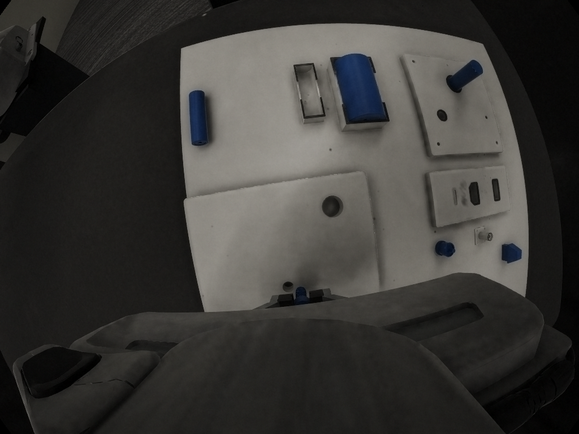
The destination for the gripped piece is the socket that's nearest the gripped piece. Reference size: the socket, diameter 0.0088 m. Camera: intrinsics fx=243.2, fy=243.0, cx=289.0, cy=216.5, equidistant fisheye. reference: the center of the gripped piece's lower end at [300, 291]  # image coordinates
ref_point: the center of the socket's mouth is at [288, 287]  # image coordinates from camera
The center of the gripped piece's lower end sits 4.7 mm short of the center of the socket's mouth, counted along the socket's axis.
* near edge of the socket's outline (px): [287, 281]
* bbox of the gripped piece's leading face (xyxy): [295, 286, 306, 295]
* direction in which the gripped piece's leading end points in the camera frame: [-0.01, -0.13, 0.99]
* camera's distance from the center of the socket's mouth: 19.7 cm
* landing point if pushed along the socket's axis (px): [300, 289]
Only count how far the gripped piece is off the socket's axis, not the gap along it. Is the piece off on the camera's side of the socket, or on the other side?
the other side
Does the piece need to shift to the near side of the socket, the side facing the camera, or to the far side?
near
